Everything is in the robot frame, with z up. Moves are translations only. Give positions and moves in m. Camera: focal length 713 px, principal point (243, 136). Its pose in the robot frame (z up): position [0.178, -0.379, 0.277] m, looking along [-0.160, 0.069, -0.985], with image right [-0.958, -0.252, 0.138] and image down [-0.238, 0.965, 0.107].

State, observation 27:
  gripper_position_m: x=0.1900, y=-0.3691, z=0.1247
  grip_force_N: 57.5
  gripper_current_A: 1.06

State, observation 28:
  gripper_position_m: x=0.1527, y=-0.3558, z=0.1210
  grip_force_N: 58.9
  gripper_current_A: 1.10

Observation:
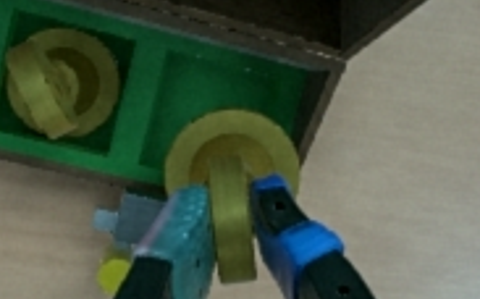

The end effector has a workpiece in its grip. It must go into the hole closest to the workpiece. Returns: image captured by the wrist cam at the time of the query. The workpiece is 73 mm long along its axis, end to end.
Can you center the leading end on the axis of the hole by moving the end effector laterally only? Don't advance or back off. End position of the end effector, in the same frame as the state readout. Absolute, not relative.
x=0.1580, y=-0.3667, z=0.1210
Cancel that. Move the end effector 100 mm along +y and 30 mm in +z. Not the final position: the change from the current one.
x=0.0000, y=0.1000, z=0.0300
